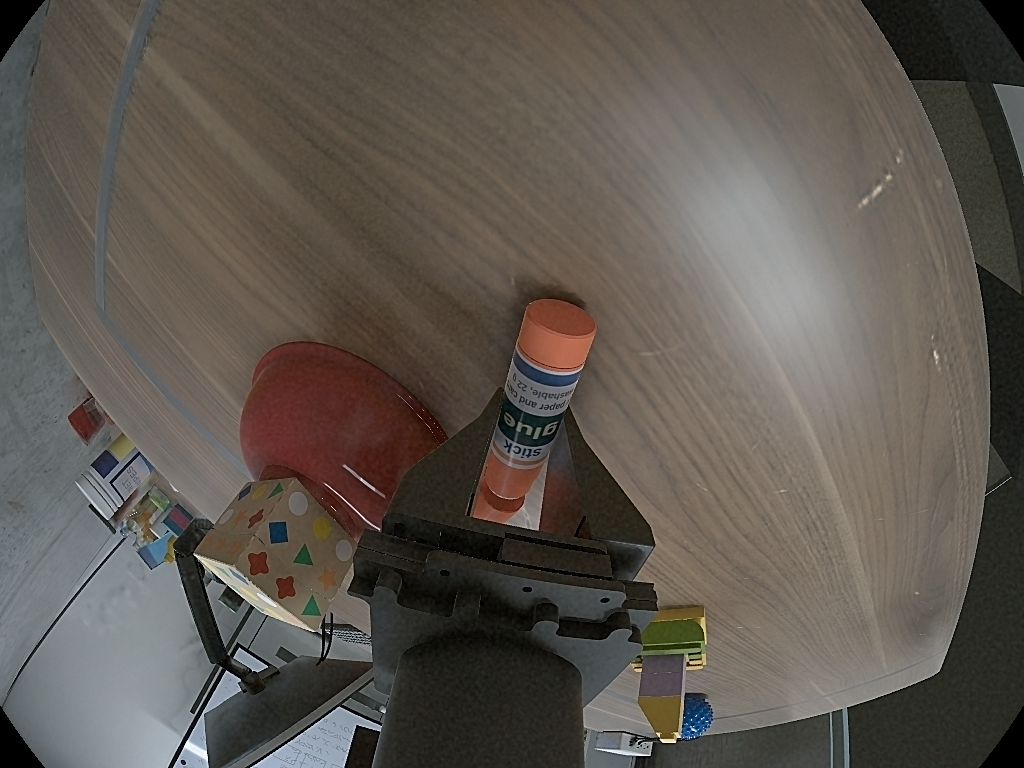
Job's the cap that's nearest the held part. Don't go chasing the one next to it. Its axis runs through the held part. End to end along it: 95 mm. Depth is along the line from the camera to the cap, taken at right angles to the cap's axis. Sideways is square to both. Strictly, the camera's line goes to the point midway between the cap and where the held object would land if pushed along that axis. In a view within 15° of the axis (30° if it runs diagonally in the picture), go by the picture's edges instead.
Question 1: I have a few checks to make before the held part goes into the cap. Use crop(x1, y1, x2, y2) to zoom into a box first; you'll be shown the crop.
crop(410, 310, 650, 550)
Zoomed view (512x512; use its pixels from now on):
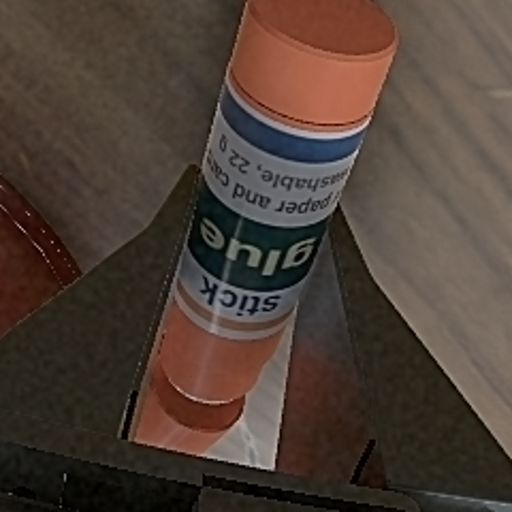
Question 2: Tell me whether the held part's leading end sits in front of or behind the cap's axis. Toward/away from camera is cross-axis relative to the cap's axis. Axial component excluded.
In front
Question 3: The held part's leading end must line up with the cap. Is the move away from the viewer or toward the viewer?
Away
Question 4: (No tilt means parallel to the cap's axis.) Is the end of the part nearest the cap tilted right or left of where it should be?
right
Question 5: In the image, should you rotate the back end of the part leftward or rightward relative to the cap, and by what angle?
Rightward, 15°
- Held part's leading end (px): x=207, y=369
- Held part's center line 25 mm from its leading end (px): x=231, y=298
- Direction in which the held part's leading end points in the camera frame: [-0.21, 0.76, 0.62]
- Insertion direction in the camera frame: [-0.45, 0.65, 0.61]
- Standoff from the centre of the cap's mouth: 9 mm
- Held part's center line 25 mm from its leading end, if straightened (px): x=260, y=311
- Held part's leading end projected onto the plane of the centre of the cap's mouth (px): x=190, y=387
